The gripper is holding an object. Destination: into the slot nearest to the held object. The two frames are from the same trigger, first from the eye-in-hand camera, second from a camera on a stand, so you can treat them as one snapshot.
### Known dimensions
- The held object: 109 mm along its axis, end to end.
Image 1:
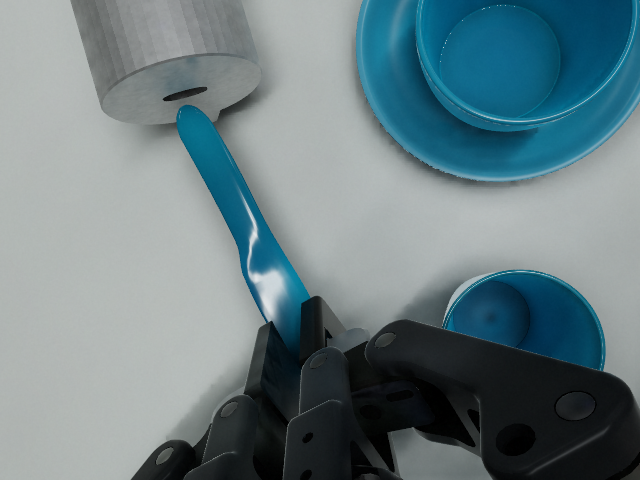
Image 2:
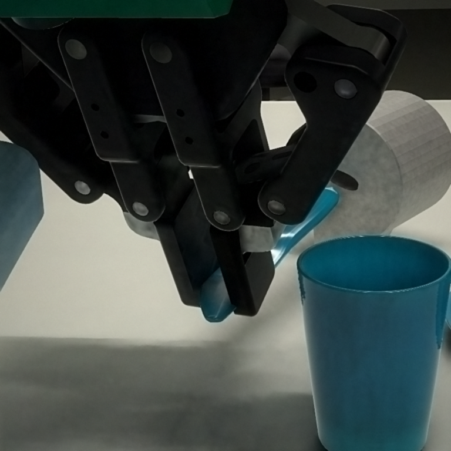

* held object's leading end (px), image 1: (183, 106)

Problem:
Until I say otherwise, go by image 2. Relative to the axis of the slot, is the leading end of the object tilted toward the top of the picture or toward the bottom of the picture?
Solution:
up

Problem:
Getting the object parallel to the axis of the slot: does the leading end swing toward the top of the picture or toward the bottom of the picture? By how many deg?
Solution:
down, 9°

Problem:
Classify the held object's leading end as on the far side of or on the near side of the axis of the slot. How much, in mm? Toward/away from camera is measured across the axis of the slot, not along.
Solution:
far side, 4.6 mm

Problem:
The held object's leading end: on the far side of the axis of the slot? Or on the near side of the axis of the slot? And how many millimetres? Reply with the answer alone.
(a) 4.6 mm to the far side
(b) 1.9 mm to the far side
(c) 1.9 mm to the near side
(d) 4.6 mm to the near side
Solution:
a
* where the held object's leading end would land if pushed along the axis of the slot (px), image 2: (335, 187)
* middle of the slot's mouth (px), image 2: (342, 179)
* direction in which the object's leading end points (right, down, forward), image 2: [0.45, -0.38, 0.81]
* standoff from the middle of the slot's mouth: 2.3 mm
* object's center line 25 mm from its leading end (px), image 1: (219, 173)
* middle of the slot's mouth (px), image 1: (185, 94)
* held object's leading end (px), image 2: (332, 189)
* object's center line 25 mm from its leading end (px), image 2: (306, 213)
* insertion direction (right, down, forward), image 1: [-0.29, -0.96, 0.04]

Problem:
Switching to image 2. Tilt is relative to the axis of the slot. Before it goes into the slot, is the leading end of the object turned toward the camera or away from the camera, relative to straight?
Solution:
away

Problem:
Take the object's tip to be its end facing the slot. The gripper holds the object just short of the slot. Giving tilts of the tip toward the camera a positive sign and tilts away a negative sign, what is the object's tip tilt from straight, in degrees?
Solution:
-8°
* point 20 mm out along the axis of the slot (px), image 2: (312, 193)
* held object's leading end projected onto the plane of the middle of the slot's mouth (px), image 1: (181, 100)
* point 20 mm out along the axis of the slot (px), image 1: (202, 152)

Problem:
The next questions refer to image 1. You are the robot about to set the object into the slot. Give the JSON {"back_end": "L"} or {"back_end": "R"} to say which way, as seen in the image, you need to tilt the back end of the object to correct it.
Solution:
{"back_end": "L"}

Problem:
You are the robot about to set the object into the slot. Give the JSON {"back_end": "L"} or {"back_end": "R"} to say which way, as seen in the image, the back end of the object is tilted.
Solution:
{"back_end": "R"}
